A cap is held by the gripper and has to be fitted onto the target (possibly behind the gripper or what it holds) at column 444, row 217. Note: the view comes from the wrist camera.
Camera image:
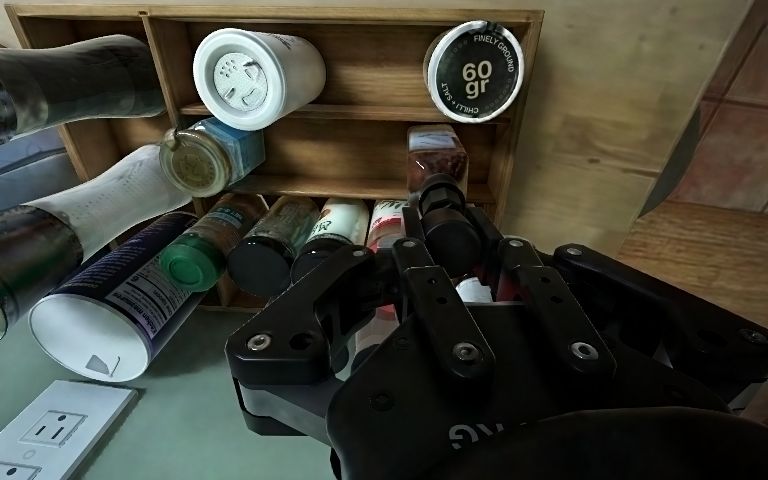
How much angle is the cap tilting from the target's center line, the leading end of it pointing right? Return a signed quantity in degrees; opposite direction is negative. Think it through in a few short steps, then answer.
Leading end at (442, 234)
20 mm back along its center line: (451, 251)
If it were straight, that would be at (446, 256)
The difference has a component of 6.1 px right
At about 2.42 px/mm, that's 6.1 / 2.42 = 2.5 mm
Its tail end leans asin(2.5 / 20) = 7° that way, so its leading end points left
Answer: -7
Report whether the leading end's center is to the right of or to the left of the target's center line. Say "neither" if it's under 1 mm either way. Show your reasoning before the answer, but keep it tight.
Leading end at (442, 234), target at (444, 217)
Gap along the axis ≈ 17.4 mm
Pushed straight on, it lands at (439, 218)
Its miss has a component of 4.7 px left
Scale that way ≈ 1.97 px/mm
Offset = 4.7 / 1.97 = 2.4 mm
Answer: left
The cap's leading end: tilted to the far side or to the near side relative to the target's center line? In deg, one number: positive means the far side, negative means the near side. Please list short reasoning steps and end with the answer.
If it were straight, the cap would be seen about 29° from end-on
It's seen about 23° from end-on
Its tail end leans 29 - 23 = 6° to the near side, so its leading end points to the far side
Answer: +6
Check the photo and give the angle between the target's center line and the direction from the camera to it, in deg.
26°
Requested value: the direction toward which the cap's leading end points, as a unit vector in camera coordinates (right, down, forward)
[-0.03, -0.36, 0.93]
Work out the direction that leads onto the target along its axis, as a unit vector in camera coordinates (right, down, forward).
[0.06, -0.49, 0.87]
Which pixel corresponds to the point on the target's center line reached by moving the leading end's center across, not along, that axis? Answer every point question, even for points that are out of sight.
(447, 233)
